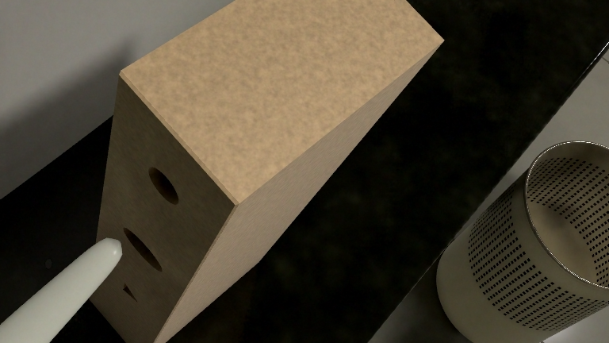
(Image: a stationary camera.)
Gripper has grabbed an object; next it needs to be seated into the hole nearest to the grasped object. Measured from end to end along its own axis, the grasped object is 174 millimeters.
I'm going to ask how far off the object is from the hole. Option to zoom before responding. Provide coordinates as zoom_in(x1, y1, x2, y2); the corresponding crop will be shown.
zoom_in(0, 113, 230, 343)
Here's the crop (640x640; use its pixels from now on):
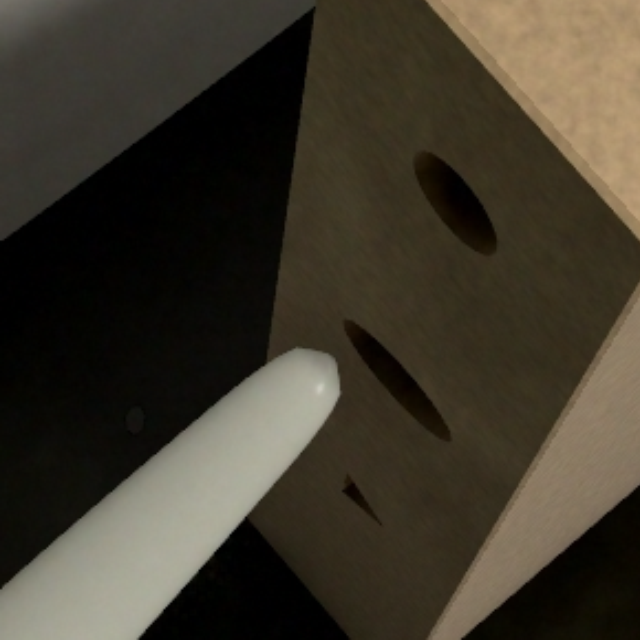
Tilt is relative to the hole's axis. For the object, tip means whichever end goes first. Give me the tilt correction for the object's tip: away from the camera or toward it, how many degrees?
Away from the camera, 27°
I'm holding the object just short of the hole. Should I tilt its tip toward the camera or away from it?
Away from the camera.
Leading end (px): x=331, y=357
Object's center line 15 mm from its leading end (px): x=205, y=481
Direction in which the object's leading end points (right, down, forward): [0.71, -0.70, 0.01]
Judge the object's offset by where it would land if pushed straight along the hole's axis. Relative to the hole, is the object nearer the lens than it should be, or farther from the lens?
Farther
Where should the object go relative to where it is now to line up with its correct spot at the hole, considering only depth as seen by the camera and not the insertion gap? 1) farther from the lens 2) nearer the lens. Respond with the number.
2
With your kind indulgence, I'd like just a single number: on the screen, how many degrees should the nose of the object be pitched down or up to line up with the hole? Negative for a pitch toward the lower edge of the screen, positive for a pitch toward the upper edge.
-7°
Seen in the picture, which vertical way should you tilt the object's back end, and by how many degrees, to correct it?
Up, 7°
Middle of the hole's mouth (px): x=396, y=380
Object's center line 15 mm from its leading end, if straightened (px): x=184, y=468
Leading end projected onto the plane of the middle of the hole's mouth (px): x=357, y=337
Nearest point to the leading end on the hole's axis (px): x=370, y=400
